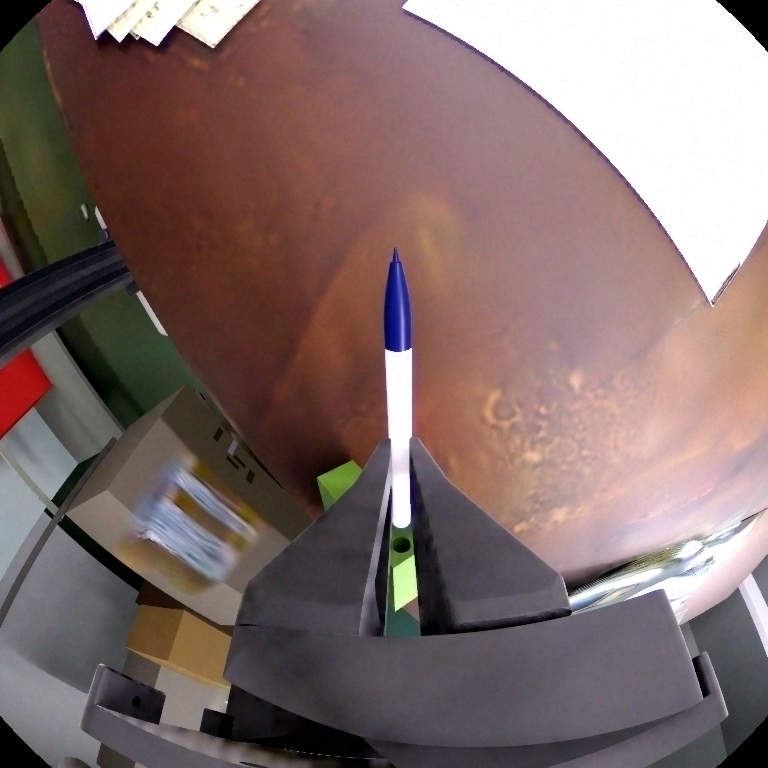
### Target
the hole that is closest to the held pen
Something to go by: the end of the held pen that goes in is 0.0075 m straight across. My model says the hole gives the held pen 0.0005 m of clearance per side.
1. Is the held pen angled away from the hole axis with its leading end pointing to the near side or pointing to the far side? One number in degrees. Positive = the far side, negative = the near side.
-1

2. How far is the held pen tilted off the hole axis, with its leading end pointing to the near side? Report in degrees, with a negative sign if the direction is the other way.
1

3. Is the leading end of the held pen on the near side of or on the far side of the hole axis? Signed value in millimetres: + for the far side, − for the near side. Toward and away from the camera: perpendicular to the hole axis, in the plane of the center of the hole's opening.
3.1

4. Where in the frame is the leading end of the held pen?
[401, 520]

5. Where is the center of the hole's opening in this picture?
[401, 544]

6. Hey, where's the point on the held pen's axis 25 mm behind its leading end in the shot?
[400, 480]

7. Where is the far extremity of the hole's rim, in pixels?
[401, 537]

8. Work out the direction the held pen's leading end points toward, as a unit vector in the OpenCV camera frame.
[0.04, 0.86, 0.51]

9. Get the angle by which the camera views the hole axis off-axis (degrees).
32

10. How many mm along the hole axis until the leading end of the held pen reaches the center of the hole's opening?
15.0 mm

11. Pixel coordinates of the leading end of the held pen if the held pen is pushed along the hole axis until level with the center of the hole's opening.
[401, 539]

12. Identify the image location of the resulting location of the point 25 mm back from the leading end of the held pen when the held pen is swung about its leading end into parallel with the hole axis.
[400, 481]
